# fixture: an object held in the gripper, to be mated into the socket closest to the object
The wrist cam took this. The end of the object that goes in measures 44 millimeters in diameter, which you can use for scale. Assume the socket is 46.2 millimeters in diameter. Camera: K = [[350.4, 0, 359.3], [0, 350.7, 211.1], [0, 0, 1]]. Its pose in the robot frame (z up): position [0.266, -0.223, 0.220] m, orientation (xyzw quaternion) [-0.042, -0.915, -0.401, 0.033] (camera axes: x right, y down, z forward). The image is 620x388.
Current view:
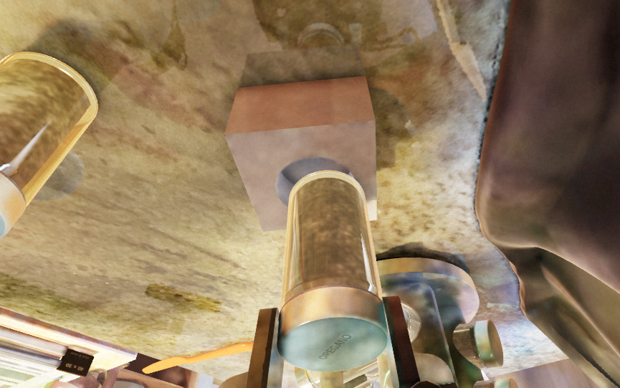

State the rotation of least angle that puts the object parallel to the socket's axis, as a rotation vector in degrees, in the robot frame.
[-6, 1, 0]
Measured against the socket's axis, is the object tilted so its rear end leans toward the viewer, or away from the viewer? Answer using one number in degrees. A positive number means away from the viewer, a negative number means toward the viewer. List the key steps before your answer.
Leading end at [327, 199]
50 mm back along its center line: [330, 264]
If it were straight, that would be at [330, 271]
The difference has a component of 5.8 px toward the viewer
At about 1.16 px/mm, that's 5.8 / 1.16 = 5.0 mm
Its rear end leans asin(5.0 / 50) = 6° that way, so its leading end points away from the viewer
Answer: -6
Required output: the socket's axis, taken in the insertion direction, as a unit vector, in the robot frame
[0.00, 0.00, -1.00]
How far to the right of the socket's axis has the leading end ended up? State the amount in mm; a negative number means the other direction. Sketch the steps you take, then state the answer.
Leading end at [327, 199], socket at [316, 188]
Gap along the axis ≈ 4.2 mm
Pushed straight in, it lands at [327, 194]
Its miss has a component of 11.0 px to the right
Scale that way ≈ 1.71 px/mm
Offset = 11.0 / 1.71 = 6.4 mm
Answer: 6.4
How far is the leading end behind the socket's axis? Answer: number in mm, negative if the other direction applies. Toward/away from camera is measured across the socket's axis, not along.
4.8
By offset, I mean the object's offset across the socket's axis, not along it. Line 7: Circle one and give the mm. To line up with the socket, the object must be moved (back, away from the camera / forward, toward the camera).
Forward, toward the camera, 4.8 mm
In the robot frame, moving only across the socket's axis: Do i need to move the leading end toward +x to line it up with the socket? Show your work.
Move to the right ≈ -6.4 mm, along [-0.99, 0.11, 0.00]
Move away from the viewer ≈ -4.8 mm, along [0.11, 0.99, 0.00]
x: -6.4 × -0.99 + -4.8 × 0.11 = 5.8 mm
Answer: yes
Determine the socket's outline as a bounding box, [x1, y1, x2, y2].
[275, 156, 355, 215]
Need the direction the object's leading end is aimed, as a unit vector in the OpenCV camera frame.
[-0.10, -0.66, 0.75]
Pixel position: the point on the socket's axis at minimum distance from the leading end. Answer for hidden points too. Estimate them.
[316, 193]
